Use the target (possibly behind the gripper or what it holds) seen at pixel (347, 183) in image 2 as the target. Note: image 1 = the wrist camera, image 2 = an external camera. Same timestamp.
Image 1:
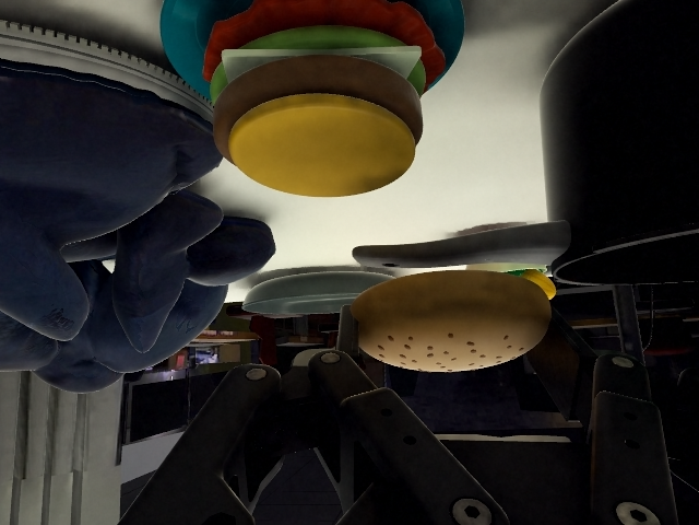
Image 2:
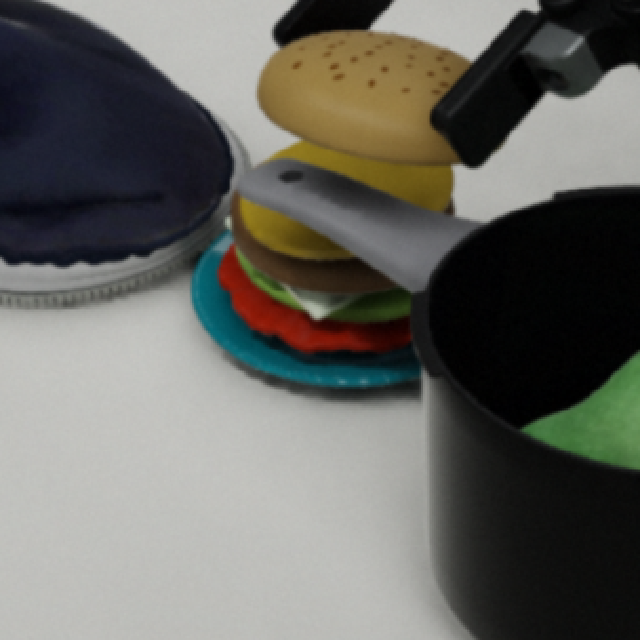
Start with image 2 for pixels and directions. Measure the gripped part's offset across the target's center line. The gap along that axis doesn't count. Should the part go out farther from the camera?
Yes

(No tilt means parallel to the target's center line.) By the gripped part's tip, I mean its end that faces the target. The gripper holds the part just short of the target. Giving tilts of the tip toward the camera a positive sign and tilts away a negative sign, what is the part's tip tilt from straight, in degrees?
+11.7°

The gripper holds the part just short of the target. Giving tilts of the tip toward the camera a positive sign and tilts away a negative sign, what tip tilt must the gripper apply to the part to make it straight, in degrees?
-11.7°

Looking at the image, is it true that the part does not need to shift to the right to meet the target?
Yes

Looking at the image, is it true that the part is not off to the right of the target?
No

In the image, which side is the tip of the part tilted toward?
Left
